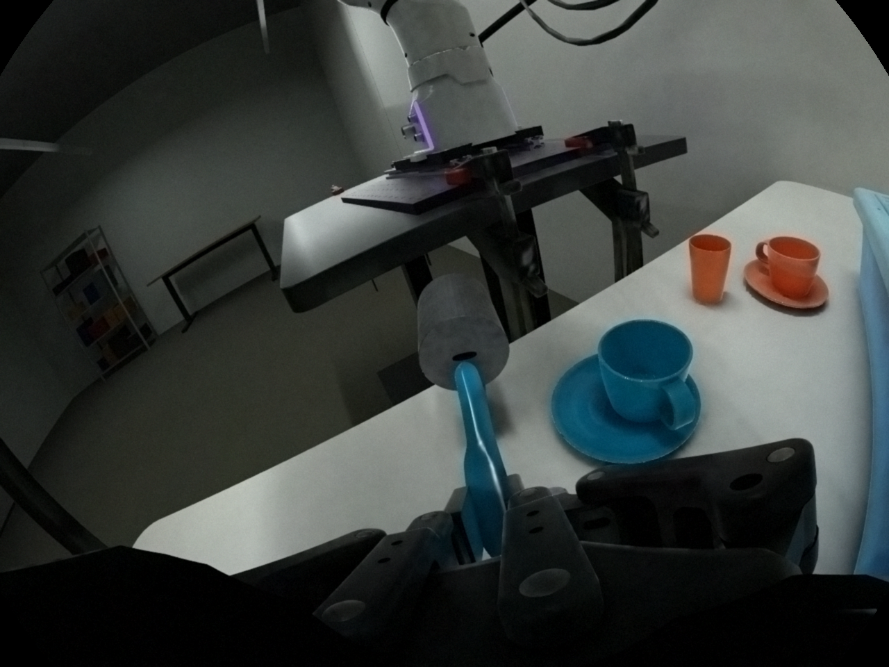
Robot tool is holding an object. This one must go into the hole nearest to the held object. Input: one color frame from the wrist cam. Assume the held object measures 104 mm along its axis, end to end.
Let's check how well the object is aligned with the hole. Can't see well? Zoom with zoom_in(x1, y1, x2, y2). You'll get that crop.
zoom_in(400, 310, 520, 430)
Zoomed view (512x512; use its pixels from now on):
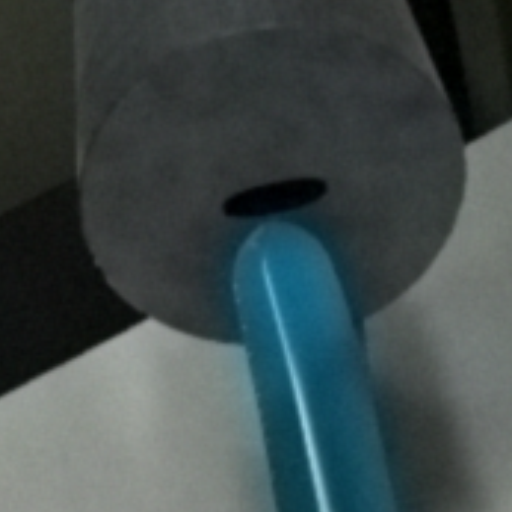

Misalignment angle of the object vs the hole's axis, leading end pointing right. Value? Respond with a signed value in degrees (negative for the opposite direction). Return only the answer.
-1

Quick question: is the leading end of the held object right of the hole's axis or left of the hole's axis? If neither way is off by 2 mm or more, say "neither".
neither

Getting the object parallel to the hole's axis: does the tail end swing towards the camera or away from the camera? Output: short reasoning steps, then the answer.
Leading end at (271, 227)
30 mm back along its center line: (318, 436)
If it were straight, that would be at (305, 400)
The difference has a component of 42.9 px away from the camera
At about 6.98 px/mm, that's 42.9 / 6.98 = 6.1 mm
Its tail end leans asin(6.1 / 30) = 12° that way, so its leading end points towards the camera
Final answer: Towards

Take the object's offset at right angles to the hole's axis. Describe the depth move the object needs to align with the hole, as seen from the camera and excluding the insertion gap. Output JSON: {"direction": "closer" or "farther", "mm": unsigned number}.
{"direction": "farther", "mm": 1.9}

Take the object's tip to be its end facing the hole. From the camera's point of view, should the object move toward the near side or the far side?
Toward the far side.
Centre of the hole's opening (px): (275, 198)
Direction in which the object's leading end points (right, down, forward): [-0.13, -0.67, 0.73]
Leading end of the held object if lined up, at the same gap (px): (283, 237)
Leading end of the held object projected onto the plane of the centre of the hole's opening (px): (263, 187)
